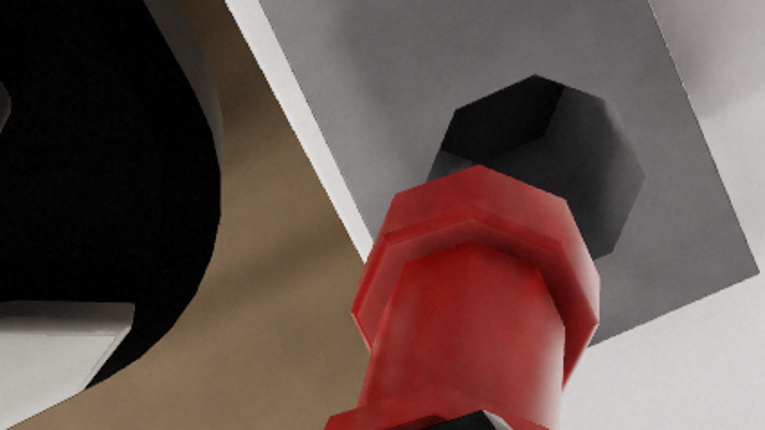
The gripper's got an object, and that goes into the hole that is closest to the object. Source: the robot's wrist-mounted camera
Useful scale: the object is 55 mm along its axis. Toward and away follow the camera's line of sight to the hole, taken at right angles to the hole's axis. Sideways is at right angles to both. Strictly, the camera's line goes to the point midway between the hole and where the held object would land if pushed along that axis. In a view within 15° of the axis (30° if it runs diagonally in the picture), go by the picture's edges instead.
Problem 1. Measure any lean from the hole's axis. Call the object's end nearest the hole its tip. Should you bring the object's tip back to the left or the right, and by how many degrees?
The left, 13°

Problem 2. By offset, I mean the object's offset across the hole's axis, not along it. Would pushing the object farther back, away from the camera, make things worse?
No
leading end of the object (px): (480, 267)
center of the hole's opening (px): (534, 181)
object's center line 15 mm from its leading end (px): (466, 354)
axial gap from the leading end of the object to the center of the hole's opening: 26.7 mm
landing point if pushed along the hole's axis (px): (443, 168)
